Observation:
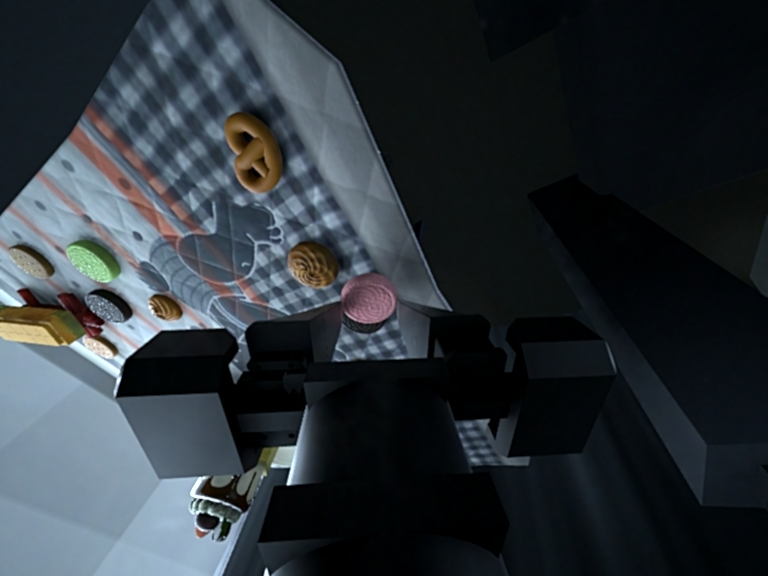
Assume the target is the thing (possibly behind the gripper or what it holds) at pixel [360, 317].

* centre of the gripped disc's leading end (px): x=369, y=294
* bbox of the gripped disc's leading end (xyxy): [342, 272, 396, 314]
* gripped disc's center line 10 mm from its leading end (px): x=369, y=303
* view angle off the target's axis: 45°
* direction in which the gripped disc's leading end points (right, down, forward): [-0.06, -0.60, 0.80]
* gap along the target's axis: 7.7 mm
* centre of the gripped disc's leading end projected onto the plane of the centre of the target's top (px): x=371, y=288
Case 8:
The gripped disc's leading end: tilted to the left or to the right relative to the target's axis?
left
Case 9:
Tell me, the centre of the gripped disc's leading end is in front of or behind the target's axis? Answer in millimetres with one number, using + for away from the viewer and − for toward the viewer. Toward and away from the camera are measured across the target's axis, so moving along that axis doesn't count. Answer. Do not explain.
-32.7
